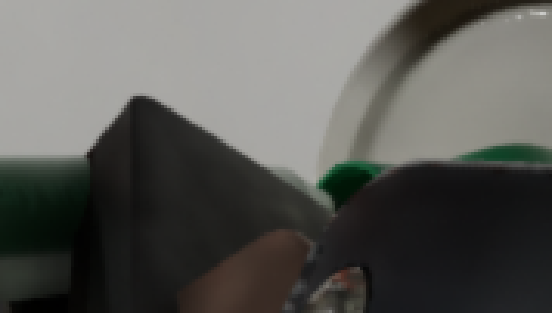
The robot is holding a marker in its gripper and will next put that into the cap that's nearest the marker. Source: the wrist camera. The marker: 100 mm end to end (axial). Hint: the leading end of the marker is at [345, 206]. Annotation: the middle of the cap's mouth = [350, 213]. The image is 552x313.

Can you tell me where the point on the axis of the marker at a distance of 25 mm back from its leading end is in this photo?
[208, 214]

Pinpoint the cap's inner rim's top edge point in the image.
[352, 166]

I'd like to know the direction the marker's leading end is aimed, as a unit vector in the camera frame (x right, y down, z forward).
[0.50, 0.14, 0.85]

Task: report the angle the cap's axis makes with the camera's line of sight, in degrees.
32

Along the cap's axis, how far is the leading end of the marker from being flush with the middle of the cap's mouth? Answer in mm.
2 mm

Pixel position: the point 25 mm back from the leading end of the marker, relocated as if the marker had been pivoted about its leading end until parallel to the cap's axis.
[191, 197]

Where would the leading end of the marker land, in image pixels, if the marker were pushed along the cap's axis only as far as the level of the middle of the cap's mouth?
[355, 206]

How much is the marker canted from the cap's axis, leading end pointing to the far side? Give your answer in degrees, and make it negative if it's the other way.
4

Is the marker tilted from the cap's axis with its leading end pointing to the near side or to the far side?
Far side

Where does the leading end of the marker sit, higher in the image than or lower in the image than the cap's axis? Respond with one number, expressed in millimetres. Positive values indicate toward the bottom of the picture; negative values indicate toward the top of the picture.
-1

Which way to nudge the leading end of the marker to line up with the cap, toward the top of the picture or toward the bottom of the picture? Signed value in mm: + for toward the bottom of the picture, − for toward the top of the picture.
1

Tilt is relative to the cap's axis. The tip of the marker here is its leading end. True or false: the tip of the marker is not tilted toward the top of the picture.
False

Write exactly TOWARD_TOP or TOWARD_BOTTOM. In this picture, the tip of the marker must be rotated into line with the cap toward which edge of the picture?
TOWARD_BOTTOM

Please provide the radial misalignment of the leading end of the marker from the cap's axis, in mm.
1
